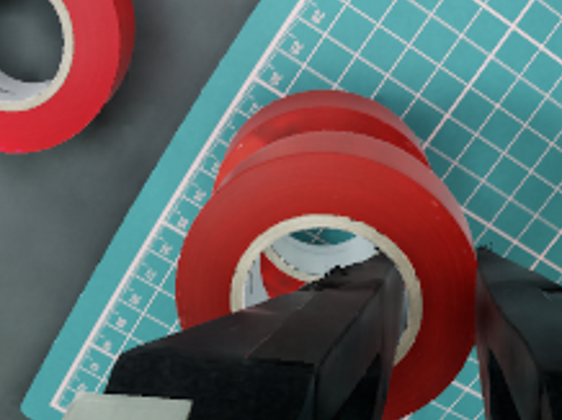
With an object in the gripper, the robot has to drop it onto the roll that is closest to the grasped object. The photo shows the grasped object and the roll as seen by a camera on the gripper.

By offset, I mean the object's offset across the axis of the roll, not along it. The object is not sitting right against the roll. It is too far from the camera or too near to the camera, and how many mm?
Too near to the camera, by 6.5 mm.
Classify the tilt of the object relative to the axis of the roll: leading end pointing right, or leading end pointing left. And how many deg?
6 deg right
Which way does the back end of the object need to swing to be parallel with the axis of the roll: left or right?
Right
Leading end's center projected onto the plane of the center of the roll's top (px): (330, 198)
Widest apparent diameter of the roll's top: 233 px
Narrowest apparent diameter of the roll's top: 212 px
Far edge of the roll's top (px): (330, 322)
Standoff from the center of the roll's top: 37.7 mm
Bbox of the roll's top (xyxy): [210, 108, 442, 321]
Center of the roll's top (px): (325, 221)
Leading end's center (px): (334, 268)
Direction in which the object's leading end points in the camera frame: [0.00, -0.26, 0.97]
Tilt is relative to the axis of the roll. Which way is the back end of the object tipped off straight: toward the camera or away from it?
The back end is tipped toward the camera.
